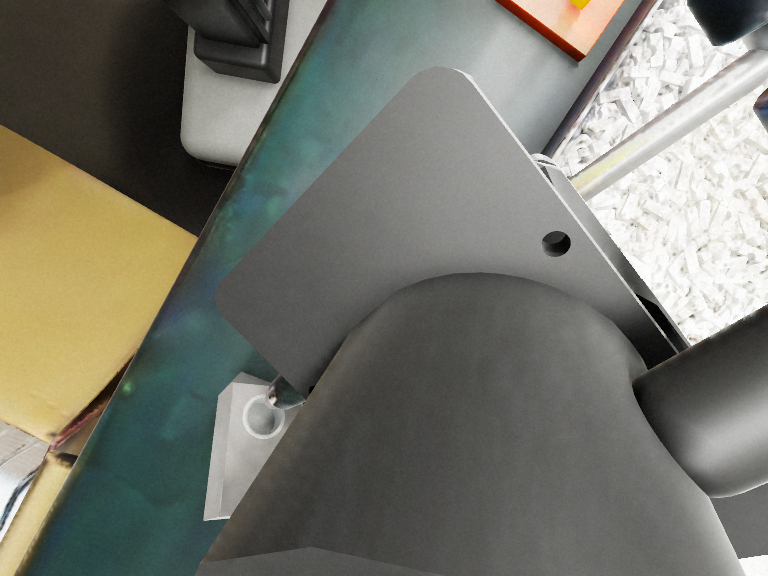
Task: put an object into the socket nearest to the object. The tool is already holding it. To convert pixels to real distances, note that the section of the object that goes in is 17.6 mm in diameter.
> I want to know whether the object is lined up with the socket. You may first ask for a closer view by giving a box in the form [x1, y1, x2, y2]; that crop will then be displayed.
[210, 360, 310, 460]
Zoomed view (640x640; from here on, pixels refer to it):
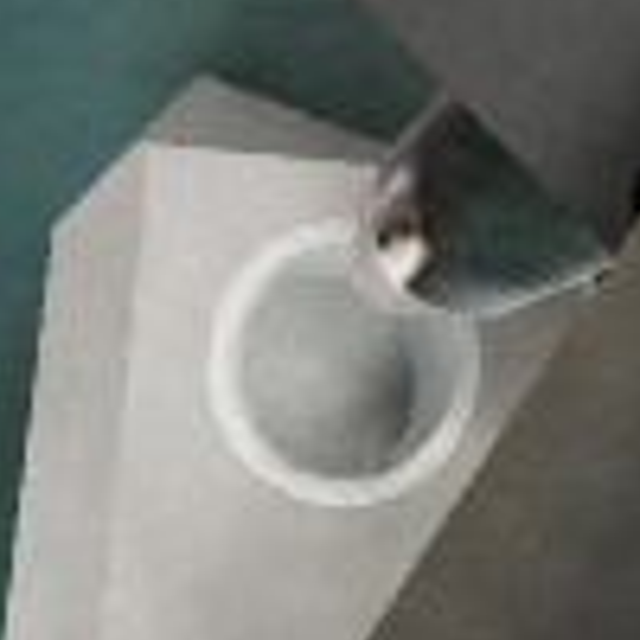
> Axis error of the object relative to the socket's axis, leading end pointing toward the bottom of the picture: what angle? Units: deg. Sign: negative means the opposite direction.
9
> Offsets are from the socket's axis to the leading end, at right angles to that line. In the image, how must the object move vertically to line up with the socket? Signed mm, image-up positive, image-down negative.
-7.8 mm
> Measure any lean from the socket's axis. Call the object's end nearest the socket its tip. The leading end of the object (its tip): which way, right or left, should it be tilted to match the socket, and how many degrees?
Right, 10°
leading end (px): (392, 266)
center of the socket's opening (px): (348, 359)
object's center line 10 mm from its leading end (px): (457, 222)
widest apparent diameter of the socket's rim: 241 px
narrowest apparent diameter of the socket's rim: 229 px
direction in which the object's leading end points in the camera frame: [-0.71, 0.53, 0.47]
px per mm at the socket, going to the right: 11.0
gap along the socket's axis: 0.31 cm
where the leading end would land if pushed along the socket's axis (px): (379, 275)
